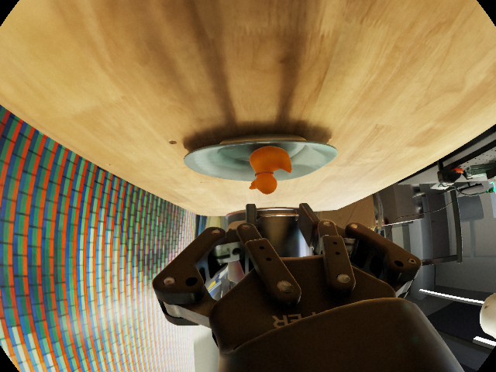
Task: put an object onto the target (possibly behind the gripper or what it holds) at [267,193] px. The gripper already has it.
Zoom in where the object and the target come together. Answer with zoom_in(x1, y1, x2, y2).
zoom_in(190, 140, 330, 280)
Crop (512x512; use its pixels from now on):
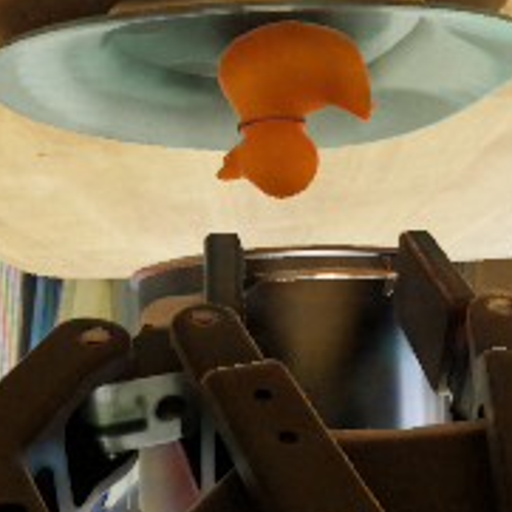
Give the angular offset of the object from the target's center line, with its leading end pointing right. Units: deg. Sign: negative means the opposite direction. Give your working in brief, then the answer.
Leading end at [289, 277]
20 mm back along its center line: [292, 344]
If it were straight, that would be at [293, 344]
The difference has a component of 0.7 px left
At about 3.38 px/mm, that's 0.7 / 3.38 = 0.2 mm
Its rear end leans asin(0.2 / 20) = 1° that way, so its leading end points right
So: 1
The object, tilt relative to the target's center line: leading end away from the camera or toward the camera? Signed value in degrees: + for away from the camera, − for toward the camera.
3
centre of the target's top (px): [283, 193]
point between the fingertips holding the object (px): [316, 268]
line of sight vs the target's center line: 77 deg
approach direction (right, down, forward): [-0.03, -0.96, 0.26]
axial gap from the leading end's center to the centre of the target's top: 25.7 mm
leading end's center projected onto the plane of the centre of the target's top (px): [285, 193]
